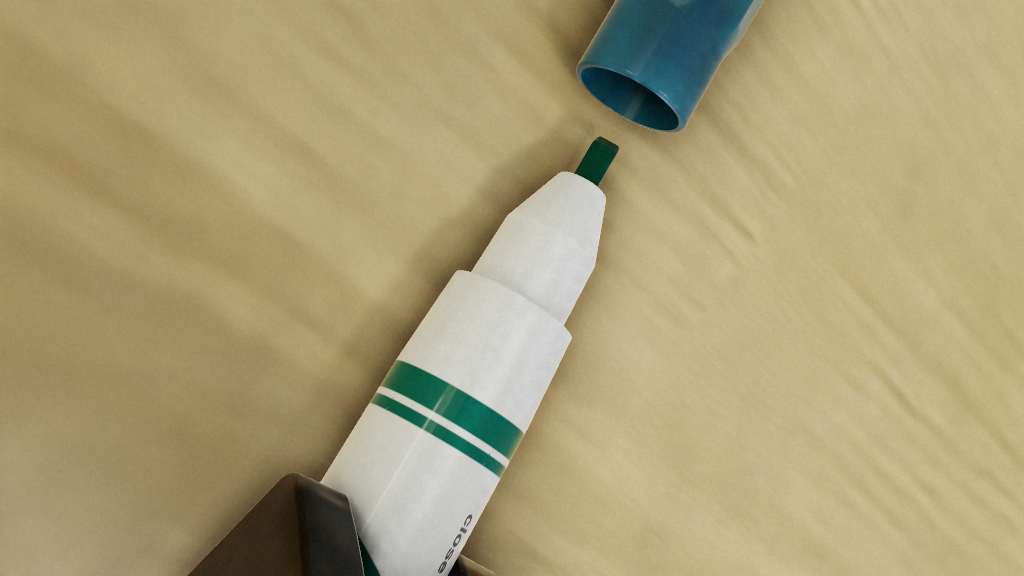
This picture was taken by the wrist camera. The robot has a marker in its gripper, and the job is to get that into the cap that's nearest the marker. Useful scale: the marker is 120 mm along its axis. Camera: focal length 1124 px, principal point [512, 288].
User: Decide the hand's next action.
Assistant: Swing the marker's tail end 4.1° away from the camera, pivoting on its leading end. Move the marker 5.6 mm toward the camera. Then push it straight in.
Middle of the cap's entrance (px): [629, 99]
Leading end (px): [611, 137]
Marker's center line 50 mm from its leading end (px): [401, 498]
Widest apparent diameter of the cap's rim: 110 px
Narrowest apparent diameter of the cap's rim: 36 px
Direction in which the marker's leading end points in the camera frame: [0.49, -0.85, 0.20]
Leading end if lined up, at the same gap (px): [615, 123]
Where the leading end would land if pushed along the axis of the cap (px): [624, 114]
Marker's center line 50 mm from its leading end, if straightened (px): [404, 499]
